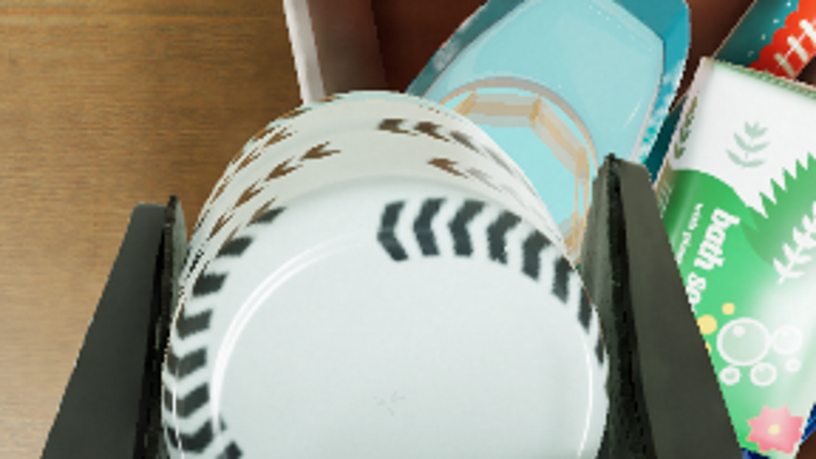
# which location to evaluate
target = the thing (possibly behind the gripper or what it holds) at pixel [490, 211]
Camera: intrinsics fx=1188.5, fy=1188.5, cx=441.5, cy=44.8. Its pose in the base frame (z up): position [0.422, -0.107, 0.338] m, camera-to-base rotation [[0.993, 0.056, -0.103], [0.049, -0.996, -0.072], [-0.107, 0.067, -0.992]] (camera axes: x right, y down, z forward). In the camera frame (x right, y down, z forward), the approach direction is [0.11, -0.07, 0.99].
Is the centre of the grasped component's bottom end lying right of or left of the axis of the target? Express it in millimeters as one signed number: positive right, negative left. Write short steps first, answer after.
Leading end at (371, 256), target at (490, 211)
Gap along the axis ≈ 39.0 mm
Pushed straight on, it lands at (421, 182)
Its miss has a component of 68.7 px left
Scale that way ≈ 7.77 px/mm
Offset = 68.7 / 7.77 = 8.8 mm
=> -8.8
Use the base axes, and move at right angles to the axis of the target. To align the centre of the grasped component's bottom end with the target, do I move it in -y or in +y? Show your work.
Move right ≈ 8.8 mm, along [1.00, 0.05, 0.00]
Move down in the image ≈ 3.6 mm, along [0.05, -1.00, 0.00]
y: 8.8 × 0.05 + 3.6 × -1.0 = -3.2 mm
=> -y
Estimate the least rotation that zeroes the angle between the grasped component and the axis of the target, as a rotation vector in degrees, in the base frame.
[-3, -12, 0]
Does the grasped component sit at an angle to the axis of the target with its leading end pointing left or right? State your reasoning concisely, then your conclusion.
Leading end at (371, 256)
30 mm back along its center line: (386, 381)
If it were straight, that would be at (300, 359)
The difference has a component of 84.3 px right
At about 13.91 px/mm, that's 84.3 / 13.91 = 6.1 mm
Its tail end leans asin(6.1 / 30) = 12° that way, so its leading end points left
=> left
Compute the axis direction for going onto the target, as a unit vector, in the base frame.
[0.00, 0.00, -1.00]
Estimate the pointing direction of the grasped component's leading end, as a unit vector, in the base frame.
[-0.20, 0.05, -0.98]
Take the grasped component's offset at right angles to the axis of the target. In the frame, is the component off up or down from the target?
up
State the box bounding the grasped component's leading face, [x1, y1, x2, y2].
[199, 89, 537, 417]
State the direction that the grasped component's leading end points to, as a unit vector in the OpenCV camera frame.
[-0.10, -0.12, 0.99]
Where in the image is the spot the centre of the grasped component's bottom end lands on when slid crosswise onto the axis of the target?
(462, 295)
